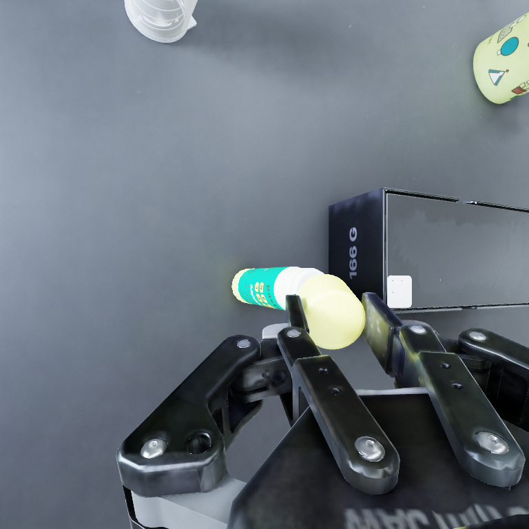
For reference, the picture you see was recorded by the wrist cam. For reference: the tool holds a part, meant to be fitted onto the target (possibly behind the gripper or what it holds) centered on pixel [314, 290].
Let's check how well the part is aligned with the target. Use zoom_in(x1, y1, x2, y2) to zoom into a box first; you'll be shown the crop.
zoom_in(280, 230, 410, 360)
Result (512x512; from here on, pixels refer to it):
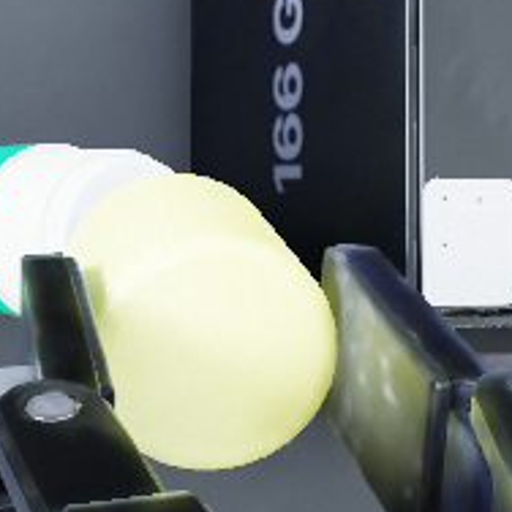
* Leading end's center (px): (170, 278)
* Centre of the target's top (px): (135, 237)
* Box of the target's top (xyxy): [62, 155, 204, 321]
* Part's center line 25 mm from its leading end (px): (206, 346)
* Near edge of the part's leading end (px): (64, 256)
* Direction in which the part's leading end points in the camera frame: [-0.01, -0.23, 0.97]
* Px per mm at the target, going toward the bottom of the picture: 6.7
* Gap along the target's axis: 11.6 mm
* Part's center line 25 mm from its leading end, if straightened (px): (284, 291)
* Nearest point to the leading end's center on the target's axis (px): (179, 241)
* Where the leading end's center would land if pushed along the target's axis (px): (126, 273)

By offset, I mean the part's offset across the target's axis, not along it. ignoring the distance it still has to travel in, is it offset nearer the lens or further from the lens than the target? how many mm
nearer the lens, 1.0 mm

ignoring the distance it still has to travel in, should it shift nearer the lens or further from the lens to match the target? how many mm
further from the lens, 1.0 mm

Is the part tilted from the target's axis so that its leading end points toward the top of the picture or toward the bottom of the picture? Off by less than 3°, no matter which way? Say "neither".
Up

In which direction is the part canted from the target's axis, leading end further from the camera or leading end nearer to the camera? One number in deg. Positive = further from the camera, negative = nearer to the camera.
22

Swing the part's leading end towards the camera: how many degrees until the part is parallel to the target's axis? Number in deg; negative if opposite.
22

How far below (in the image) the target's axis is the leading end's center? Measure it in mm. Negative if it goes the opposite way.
5.4
